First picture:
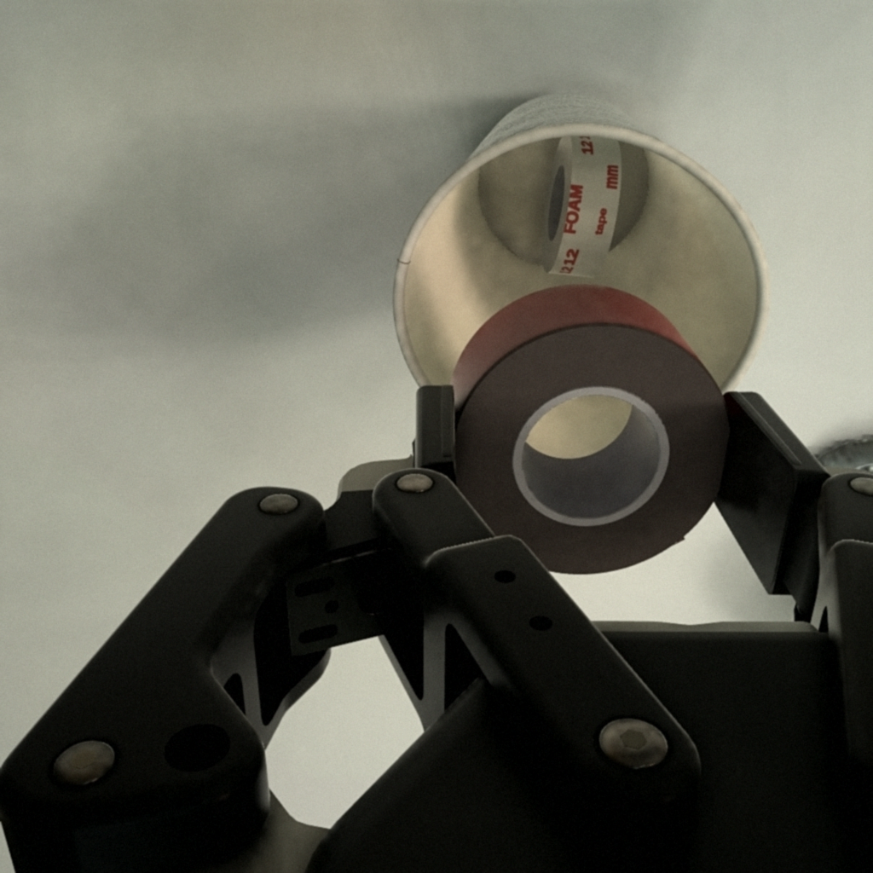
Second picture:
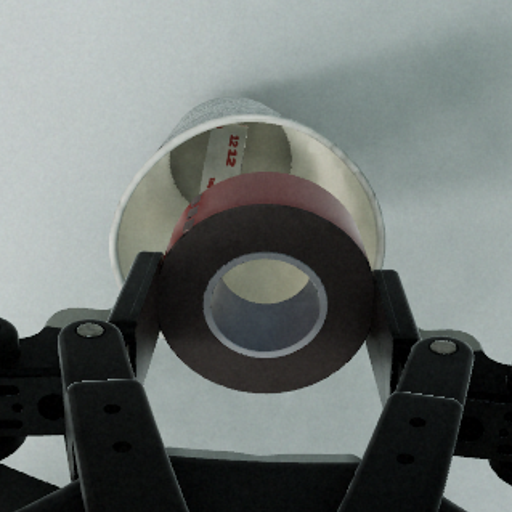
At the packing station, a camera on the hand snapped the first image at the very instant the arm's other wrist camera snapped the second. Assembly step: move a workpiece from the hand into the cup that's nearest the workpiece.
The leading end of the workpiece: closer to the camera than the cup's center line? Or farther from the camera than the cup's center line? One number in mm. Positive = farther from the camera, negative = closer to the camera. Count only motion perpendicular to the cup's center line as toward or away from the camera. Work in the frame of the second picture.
-7.8
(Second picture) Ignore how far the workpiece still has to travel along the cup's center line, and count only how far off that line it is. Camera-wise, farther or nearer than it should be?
Nearer
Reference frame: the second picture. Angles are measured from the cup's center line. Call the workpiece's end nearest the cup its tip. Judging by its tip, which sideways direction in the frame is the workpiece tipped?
Right
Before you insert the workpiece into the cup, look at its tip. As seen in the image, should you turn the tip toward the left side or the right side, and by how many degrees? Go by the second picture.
The left side, 7 degrees
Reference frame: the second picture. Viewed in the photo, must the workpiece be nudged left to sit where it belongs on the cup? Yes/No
Yes
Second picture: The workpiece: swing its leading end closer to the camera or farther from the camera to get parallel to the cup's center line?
farther
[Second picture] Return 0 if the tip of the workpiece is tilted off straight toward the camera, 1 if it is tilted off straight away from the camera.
0
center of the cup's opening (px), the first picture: (576, 314)
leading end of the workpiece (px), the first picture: (572, 405)
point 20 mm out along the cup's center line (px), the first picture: (580, 347)
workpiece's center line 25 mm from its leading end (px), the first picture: (591, 458)
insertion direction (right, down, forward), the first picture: [0.10, -0.48, 0.87]
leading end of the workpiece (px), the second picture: (265, 262)
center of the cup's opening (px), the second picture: (249, 250)
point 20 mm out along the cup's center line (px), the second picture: (255, 273)
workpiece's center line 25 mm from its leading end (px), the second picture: (264, 305)
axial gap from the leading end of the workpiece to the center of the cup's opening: 31.9 mm
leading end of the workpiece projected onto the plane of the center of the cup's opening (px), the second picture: (255, 225)
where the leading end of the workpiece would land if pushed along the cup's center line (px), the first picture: (568, 346)
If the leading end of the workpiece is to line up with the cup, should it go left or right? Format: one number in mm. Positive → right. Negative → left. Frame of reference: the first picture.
+2.7
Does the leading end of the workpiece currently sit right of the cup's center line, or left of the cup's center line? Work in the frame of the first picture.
left
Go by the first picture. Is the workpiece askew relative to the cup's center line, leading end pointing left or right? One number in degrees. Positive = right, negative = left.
-6
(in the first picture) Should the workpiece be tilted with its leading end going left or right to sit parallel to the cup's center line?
right
